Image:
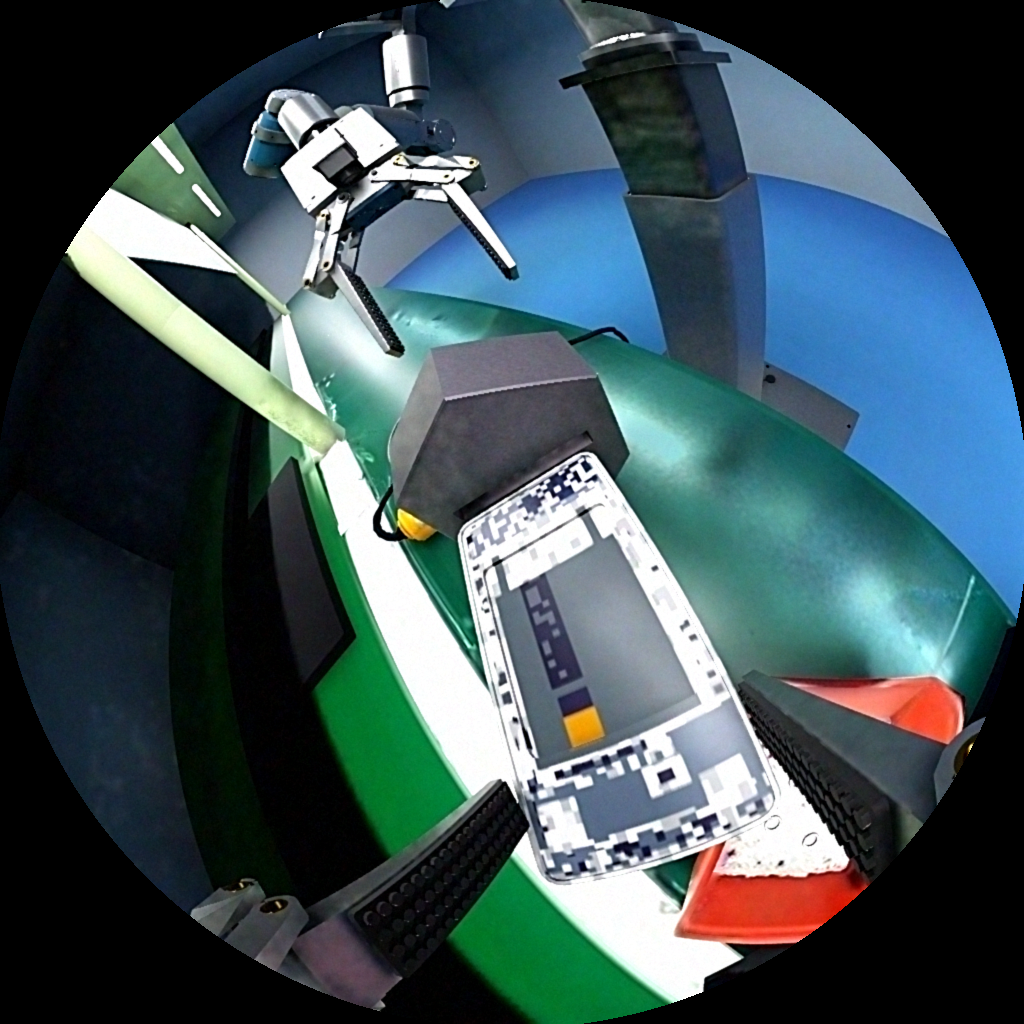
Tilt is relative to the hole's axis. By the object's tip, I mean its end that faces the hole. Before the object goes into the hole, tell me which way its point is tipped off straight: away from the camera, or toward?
Away

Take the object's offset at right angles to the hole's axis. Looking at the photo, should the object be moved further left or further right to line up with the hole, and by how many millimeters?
Further right, 2 mm

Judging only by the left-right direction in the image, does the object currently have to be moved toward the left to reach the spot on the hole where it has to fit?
No
